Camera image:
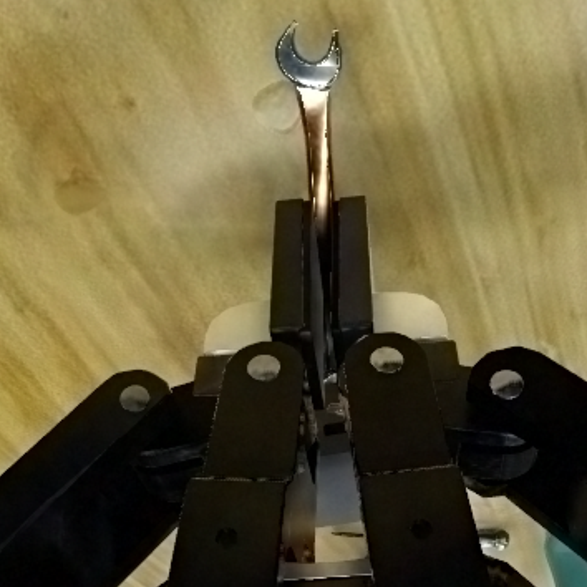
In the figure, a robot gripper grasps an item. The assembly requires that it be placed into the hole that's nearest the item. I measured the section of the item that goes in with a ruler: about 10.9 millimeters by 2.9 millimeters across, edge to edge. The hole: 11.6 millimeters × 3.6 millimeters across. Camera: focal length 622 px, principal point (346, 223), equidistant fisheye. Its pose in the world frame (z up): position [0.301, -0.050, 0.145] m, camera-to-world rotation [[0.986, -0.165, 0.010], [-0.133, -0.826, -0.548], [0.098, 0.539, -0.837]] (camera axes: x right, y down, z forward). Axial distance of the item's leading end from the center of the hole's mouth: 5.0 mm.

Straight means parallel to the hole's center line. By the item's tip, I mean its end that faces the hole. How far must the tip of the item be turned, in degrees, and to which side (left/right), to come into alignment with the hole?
5 degrees, right

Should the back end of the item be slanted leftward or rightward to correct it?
It should be slanted leftward.

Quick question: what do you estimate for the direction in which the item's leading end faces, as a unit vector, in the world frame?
[-0.07, -0.97, 0.23]

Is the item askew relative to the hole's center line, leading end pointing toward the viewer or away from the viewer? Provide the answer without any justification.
toward

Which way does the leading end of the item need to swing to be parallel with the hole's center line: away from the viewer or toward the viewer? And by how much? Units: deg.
away, 13°

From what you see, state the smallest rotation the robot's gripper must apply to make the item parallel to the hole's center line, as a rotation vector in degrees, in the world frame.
[13, 0, 4]
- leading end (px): (344, 413)
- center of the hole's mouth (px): (347, 426)
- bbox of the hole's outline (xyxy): [323, 417, 371, 435]
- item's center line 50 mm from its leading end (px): (323, 214)
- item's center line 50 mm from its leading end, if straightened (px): (308, 243)
